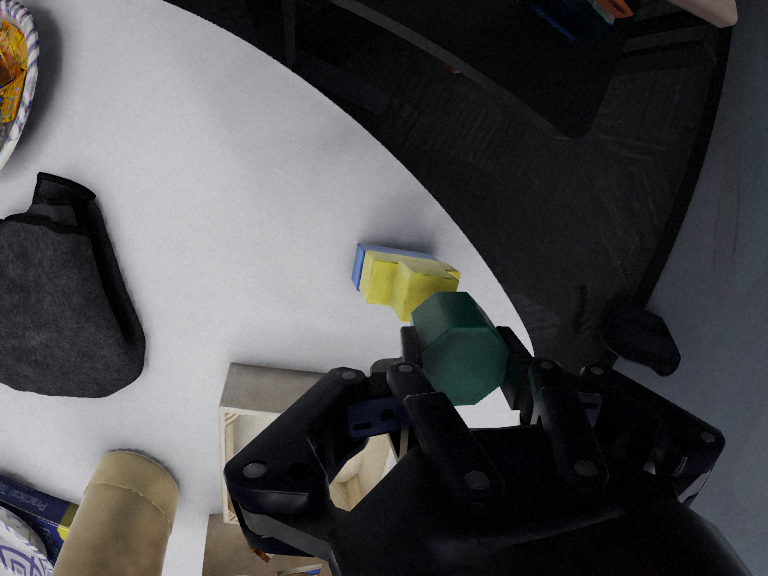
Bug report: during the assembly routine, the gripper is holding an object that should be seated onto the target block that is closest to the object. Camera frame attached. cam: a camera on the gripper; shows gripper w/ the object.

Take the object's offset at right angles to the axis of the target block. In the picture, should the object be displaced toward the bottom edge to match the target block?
No
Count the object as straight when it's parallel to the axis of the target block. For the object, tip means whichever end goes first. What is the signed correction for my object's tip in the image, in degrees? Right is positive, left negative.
-12°
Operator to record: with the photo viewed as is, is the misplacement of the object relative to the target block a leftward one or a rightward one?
Leftward
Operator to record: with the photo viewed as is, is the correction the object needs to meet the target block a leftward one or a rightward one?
Rightward
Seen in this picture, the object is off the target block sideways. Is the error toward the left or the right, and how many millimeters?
Toward the left, 3 mm
